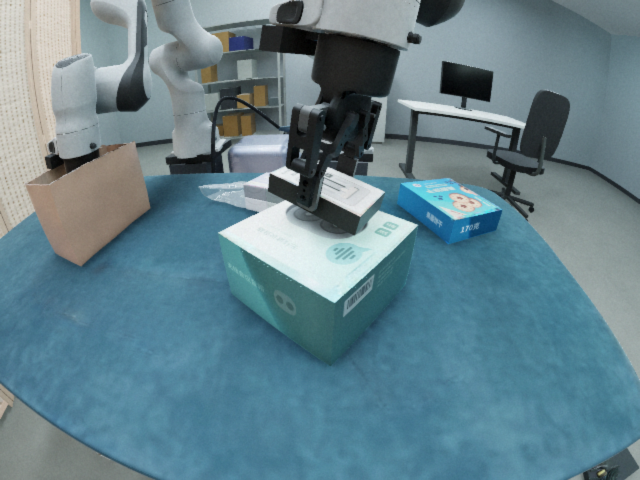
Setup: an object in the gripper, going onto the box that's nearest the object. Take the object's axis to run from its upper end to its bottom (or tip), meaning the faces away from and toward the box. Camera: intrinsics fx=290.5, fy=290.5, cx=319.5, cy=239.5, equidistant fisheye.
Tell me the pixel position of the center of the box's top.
(320, 227)
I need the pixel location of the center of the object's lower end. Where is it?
(324, 200)
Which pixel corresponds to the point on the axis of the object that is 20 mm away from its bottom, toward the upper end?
(328, 184)
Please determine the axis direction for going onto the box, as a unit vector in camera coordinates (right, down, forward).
[0.00, 0.84, 0.54]
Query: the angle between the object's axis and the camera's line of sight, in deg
61°
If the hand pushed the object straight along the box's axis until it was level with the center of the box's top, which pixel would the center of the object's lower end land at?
(324, 218)
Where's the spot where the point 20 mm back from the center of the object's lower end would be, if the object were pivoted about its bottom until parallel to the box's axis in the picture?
(324, 183)
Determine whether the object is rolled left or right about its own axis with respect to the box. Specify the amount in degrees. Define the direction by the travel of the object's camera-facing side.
Right, 8°
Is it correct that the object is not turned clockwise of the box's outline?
Yes
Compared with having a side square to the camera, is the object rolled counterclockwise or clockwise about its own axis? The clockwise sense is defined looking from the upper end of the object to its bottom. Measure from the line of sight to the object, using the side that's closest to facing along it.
Clockwise
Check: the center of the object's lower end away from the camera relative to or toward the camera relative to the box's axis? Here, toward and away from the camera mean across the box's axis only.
Away
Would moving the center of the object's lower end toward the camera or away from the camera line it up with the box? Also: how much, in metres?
Toward, 0.0207 m
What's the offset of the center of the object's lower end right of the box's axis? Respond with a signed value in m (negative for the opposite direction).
0.0039
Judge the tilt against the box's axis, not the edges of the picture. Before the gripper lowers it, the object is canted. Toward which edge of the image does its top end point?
Right
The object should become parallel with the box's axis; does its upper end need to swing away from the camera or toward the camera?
Away
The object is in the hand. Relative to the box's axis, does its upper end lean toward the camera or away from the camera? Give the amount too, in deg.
Toward, 5°
